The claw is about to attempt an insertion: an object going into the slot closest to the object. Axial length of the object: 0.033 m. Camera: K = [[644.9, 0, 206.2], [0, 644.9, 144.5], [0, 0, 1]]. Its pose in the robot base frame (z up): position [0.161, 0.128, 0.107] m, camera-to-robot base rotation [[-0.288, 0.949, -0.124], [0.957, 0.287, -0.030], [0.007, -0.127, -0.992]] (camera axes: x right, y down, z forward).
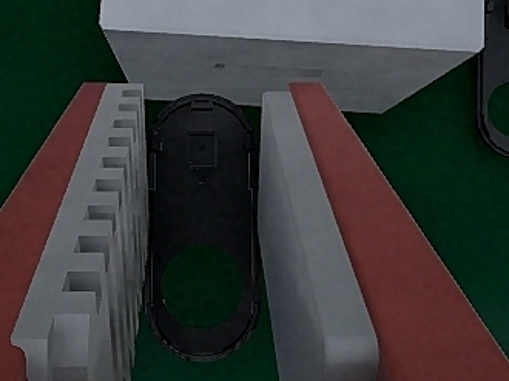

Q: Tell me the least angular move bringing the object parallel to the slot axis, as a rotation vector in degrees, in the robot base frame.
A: [0, -1, -4]
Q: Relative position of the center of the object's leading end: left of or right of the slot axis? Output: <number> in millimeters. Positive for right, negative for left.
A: -9
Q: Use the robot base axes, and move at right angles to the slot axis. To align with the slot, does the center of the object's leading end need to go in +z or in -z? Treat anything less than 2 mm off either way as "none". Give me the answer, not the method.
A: -z
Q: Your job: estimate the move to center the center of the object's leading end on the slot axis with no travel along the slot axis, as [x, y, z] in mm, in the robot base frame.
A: [-2.0, 8.6, -7.7]
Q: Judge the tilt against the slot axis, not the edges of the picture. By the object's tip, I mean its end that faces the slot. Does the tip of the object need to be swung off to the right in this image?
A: Yes.
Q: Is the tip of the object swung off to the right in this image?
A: No.
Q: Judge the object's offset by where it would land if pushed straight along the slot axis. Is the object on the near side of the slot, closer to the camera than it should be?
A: Yes
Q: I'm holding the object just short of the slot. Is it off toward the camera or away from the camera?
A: It's off toward the camera.
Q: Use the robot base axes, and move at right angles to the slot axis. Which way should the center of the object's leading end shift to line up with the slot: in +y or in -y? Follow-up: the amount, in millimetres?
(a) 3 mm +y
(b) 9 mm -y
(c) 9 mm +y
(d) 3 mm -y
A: c
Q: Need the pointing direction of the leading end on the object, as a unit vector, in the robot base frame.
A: [-0.96, -0.29, 0.02]
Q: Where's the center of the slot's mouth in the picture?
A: (268, 71)
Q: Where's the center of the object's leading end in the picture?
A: (201, 93)
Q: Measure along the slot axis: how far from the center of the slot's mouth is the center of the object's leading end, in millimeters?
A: 5 mm
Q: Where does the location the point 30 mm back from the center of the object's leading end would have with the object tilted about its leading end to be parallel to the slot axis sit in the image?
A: (186, 339)
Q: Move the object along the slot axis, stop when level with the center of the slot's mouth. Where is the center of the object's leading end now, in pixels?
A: (204, 52)
